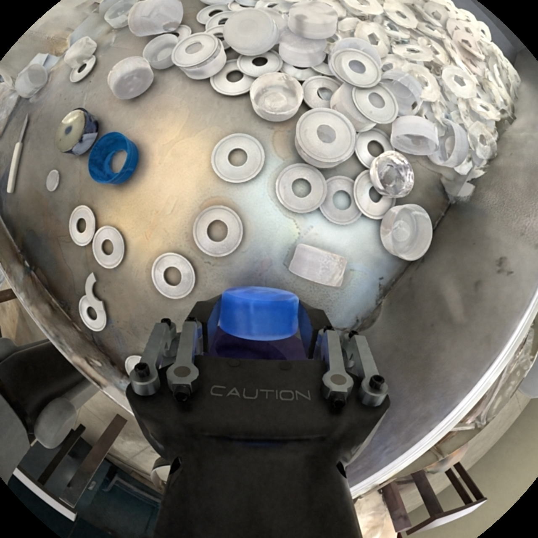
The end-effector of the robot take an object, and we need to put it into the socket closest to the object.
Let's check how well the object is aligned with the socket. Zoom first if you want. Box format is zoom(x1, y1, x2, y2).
zoom(190, 260, 370, 440)
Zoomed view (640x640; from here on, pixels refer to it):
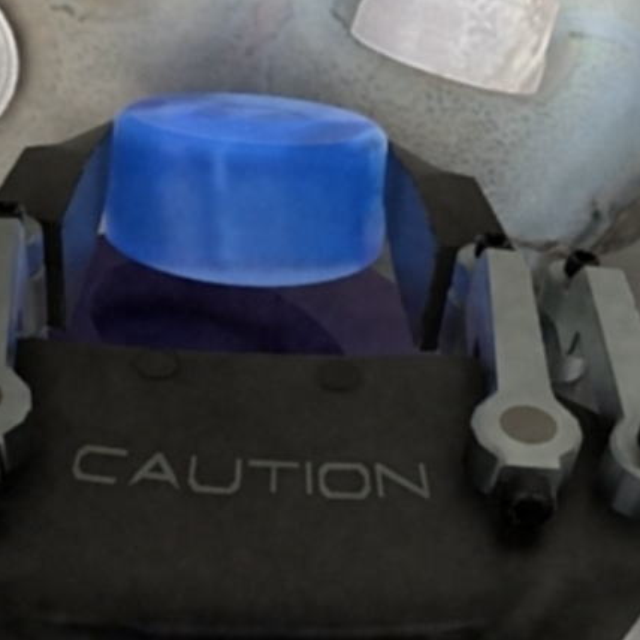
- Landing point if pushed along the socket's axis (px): (206, 322)
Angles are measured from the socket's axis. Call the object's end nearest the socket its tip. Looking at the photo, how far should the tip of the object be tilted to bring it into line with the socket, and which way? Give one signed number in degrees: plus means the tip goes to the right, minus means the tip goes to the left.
-16°
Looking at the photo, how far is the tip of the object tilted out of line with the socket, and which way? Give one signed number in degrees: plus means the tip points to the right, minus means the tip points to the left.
16°
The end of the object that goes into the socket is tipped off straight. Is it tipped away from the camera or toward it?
toward
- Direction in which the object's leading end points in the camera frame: [-0.08, 0.99, 0.09]
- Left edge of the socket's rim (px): (96, 280)
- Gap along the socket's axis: 23.6 mm
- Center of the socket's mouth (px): (222, 334)
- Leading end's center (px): (243, 232)
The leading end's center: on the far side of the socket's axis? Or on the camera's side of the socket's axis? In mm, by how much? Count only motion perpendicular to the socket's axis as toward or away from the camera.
2.0 mm to the far side
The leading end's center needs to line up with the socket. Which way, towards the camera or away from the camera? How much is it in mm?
2.0 mm towards
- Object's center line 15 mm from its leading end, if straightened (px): (268, 170)
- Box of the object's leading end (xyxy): [103, 192, 381, 287]
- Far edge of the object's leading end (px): (261, 194)
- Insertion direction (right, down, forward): [-0.35, 0.92, 0.17]
